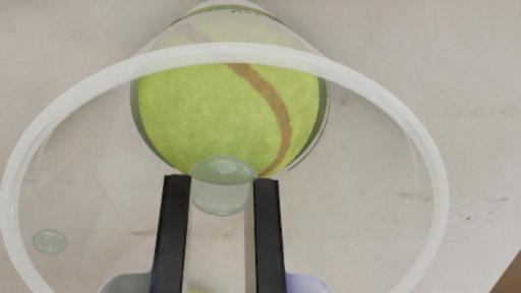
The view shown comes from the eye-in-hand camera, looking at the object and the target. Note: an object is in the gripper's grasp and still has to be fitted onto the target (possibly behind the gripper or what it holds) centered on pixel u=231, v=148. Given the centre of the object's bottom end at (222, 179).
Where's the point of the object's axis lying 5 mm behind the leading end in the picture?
(222, 191)
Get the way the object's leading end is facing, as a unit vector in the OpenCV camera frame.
[-0.08, -0.57, 0.82]
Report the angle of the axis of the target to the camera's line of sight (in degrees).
35.4 deg
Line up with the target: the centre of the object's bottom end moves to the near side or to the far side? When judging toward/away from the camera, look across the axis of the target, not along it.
near side
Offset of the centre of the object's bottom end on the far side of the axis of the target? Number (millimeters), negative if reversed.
5
